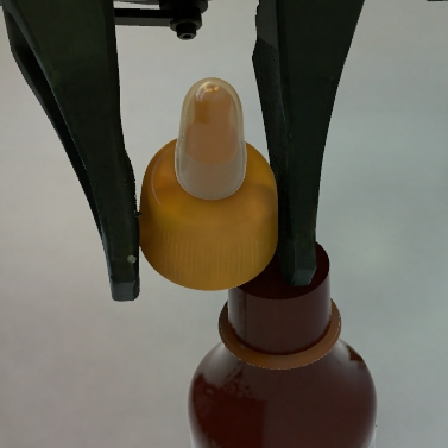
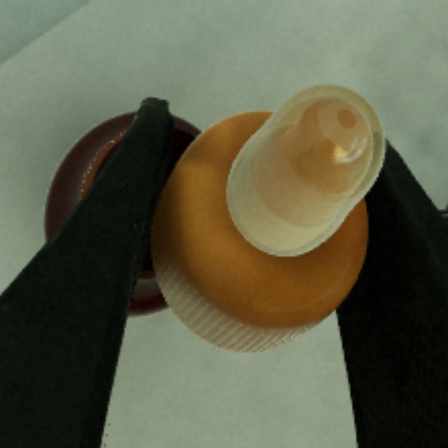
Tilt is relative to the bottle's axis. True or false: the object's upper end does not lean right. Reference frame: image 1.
false
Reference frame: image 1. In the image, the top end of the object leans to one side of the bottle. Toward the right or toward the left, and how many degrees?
Toward the right, 4°
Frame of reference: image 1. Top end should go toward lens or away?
away
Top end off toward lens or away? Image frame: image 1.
toward
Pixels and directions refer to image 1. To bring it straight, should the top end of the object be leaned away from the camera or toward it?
Lean it 14 degrees away from the camera.
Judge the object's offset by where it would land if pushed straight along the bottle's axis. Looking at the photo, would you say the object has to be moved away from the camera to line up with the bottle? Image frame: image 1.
No
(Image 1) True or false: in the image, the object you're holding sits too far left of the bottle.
True
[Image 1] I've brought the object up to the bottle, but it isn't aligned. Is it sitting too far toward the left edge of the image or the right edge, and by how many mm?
The left edge, 16.3 mm
